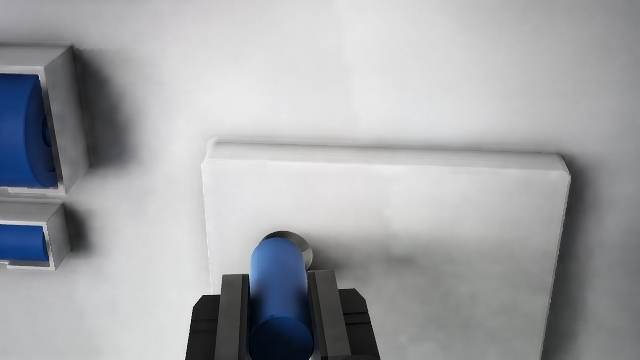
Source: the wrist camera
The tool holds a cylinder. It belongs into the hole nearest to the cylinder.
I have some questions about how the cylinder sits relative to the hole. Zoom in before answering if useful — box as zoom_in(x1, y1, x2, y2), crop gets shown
zoom_in(190, 170, 380, 360)
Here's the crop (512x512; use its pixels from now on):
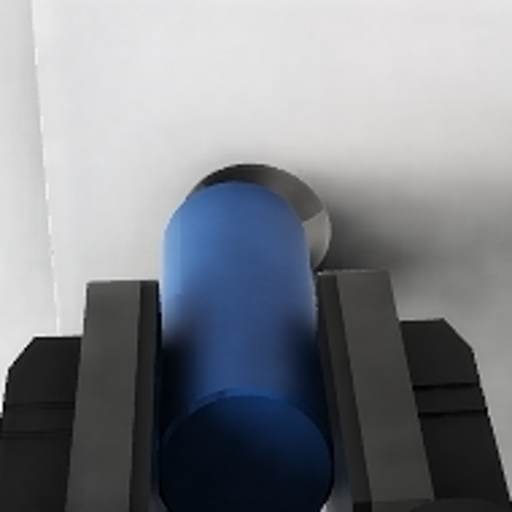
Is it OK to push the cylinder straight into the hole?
No. Swing the cylinder's rear end 7 degrees left and 11 degrees farther from the camera, pivoting on its leading end. Shift the cylinder 1.8 mm right. Then push it straight in.
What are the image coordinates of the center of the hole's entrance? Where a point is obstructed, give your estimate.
(255,229)
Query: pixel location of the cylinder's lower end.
(234,247)
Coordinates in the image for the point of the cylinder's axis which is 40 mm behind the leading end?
(243,421)
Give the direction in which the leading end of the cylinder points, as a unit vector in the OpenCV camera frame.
[-0.07, -0.30, 0.95]
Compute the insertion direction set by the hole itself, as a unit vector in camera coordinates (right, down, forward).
[0.08, -0.45, 0.89]
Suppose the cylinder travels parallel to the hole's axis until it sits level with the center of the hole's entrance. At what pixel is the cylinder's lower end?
(239,228)
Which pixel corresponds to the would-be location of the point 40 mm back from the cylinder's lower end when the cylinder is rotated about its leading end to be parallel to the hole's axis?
(179,480)
